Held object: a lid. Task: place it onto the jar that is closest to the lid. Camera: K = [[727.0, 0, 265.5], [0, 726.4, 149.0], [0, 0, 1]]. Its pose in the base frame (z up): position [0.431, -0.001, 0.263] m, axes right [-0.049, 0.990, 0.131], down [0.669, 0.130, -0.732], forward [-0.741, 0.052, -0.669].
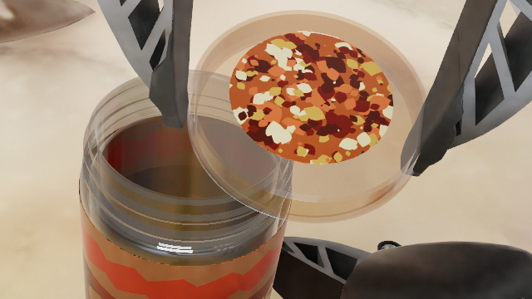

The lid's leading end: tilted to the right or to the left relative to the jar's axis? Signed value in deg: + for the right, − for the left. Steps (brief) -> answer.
Leading end at (305, 120)
10 mm back along its center line: (310, 99)
If it were straight, that would be at (311, 93)
The difference has a component of 0.7 px to the left
At about 3.7 px/mm, that's 0.7 / 3.7 = 0.2 mm
Its upper end leans asin(0.2 / 10) = 1° that way, so its leading end points to the right
=> 1

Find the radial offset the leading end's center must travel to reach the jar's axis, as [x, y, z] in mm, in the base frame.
[0.2, -31.3, 0.0]

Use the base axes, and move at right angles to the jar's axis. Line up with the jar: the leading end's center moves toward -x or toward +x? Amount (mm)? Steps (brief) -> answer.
Move to the right ≈ -31.3 mm, along [0.03, 1.00, 0.00]
Move further from the camera ≈ -1.1 mm, along [-1.00, 0.03, 0.00]
x: -31.3 × 0.03 + -1.1 × -1.0 = 0.2 mm
=> +x, 0.2 mm

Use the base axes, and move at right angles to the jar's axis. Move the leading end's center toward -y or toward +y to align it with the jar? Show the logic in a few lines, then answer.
Move to the right ≈ -31.3 mm, along [0.03, 1.00, 0.00]
Move further from the camera ≈ -1.1 mm, along [-1.00, 0.03, 0.00]
y: -31.3 × 1.0 + -1.1 × 0.03 = -31.3 mm
=> -y

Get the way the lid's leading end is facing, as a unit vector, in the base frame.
[-0.24, 0.03, -0.97]

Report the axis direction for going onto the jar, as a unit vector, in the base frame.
[0.00, 0.00, -1.00]

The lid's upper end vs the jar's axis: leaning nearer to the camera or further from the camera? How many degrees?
nearer, 14 deg

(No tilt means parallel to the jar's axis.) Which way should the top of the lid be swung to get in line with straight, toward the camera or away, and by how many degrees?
Away from the camera, 14°
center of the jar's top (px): (192, 128)
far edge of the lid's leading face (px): (313, 34)
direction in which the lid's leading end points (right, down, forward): [-0.09, 0.55, 0.83]
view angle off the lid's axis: 37 deg
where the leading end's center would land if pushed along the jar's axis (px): (300, 142)
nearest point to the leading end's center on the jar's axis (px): (194, 106)
